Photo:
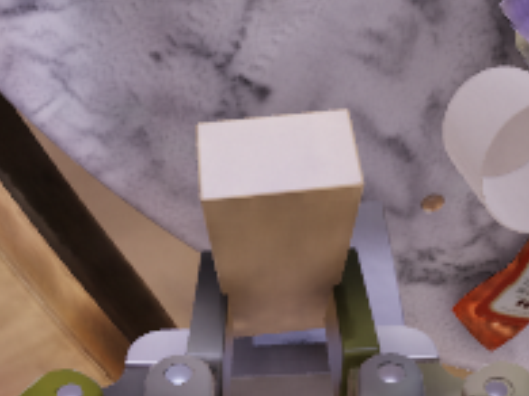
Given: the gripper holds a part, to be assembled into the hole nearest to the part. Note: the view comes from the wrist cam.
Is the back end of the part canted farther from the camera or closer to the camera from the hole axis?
closer
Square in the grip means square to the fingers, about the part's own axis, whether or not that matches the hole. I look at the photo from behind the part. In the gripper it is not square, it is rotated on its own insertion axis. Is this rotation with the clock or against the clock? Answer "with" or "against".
against
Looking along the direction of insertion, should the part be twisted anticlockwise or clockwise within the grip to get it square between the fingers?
clockwise
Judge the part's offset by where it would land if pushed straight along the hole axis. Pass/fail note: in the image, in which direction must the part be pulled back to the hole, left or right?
Right
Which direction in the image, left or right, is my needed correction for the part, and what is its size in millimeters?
Right, 5.5 mm
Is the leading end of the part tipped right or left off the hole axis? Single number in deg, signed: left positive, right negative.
1.0
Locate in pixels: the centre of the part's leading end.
[277, 306]
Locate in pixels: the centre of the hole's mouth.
[298, 319]
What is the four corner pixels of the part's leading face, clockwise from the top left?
[227, 285], [321, 276], [329, 327], [232, 338]
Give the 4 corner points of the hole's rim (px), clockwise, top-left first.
[250, 297], [342, 292], [348, 340], [251, 345]
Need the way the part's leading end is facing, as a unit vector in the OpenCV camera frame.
[0.04, 0.57, 0.82]
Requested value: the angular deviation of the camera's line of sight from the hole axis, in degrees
29.6°
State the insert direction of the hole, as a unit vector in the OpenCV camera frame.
[0.05, 0.73, 0.69]
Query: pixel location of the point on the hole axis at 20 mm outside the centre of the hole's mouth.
[299, 279]
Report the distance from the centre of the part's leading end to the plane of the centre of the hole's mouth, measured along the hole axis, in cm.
0.99 cm
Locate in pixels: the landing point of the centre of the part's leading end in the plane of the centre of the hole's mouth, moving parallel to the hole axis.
[278, 325]
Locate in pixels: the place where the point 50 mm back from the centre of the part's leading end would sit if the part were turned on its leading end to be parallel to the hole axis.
[273, 179]
